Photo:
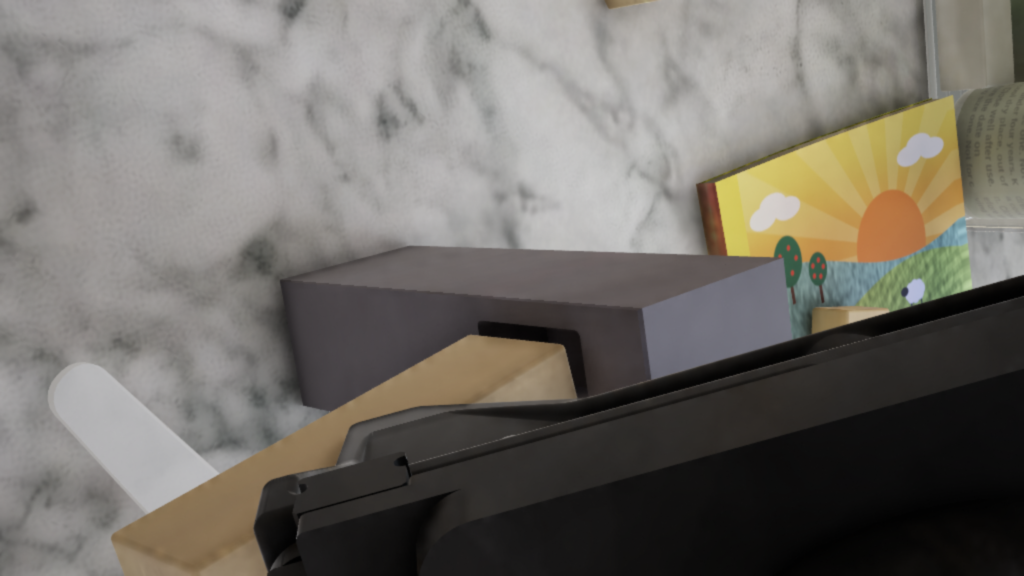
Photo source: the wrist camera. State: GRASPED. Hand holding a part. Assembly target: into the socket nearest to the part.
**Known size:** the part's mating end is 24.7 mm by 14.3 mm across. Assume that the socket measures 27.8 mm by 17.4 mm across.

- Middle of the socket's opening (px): [532, 371]
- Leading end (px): [525, 374]
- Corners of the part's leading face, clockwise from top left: [469, 332], [566, 342], [584, 418], [488, 402]
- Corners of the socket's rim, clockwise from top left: [476, 320], [579, 330], [592, 426], [490, 407]
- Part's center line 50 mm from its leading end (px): [304, 509]
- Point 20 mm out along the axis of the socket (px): [447, 403]
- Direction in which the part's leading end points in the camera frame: [0.68, -0.37, 0.63]
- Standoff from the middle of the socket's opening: 3 mm
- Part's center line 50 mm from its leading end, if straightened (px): [284, 464]
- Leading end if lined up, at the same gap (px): [518, 376]
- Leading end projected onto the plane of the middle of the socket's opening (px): [539, 368]
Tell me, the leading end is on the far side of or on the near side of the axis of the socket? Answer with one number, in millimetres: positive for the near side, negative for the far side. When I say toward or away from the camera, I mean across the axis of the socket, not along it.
2
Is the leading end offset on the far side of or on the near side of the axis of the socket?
Near side
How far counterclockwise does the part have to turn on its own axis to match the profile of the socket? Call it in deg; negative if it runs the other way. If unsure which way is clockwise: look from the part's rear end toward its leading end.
0.7
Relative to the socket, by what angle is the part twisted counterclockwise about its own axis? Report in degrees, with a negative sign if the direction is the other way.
-0.7
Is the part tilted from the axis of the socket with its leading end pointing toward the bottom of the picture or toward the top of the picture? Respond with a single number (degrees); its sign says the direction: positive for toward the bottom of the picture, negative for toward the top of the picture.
-8.5
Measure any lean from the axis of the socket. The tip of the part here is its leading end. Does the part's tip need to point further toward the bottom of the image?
Yes
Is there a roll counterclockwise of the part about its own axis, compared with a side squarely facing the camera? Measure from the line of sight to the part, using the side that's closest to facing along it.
No
